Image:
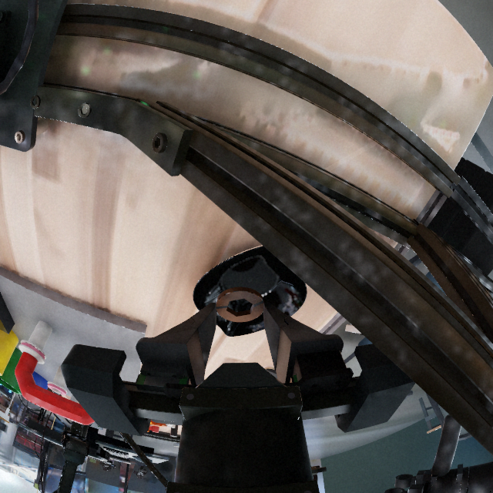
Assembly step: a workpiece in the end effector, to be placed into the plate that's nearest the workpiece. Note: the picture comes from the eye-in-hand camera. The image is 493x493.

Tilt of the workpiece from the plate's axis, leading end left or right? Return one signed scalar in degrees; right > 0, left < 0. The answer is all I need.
-0.3
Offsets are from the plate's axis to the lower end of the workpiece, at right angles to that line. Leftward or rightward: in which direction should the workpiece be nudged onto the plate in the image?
Rightward
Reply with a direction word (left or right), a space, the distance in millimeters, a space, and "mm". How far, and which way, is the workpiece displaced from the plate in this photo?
left 8 mm
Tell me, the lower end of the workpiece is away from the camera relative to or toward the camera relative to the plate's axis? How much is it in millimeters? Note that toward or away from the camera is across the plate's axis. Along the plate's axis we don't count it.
4 mm toward
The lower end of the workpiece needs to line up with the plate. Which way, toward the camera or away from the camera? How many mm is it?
4 mm away
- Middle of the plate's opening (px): [250, 299]
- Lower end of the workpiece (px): [240, 303]
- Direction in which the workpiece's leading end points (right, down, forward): [-0.03, -0.59, 0.81]
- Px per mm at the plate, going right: 1.3
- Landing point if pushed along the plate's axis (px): [240, 296]
